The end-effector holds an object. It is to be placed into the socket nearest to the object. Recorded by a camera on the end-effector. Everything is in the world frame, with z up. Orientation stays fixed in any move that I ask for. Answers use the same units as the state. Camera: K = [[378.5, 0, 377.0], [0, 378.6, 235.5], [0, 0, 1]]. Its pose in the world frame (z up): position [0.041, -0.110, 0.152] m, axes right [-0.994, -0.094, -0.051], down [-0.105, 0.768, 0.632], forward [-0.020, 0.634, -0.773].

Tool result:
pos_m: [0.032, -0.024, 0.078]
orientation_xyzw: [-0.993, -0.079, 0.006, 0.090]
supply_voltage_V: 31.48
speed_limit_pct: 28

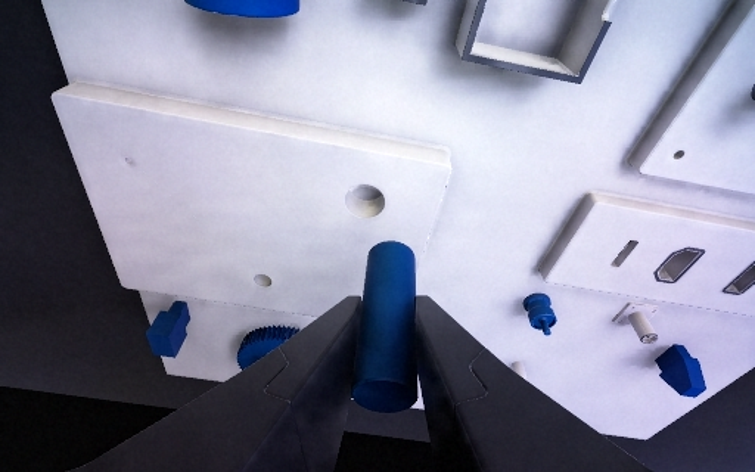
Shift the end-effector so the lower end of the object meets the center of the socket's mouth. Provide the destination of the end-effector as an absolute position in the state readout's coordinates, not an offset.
[0.044, -0.020, 0.041]
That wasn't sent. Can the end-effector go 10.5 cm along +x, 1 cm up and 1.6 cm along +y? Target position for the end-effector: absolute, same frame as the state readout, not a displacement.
[0.137, -0.008, 0.088]
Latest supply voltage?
31.48 V
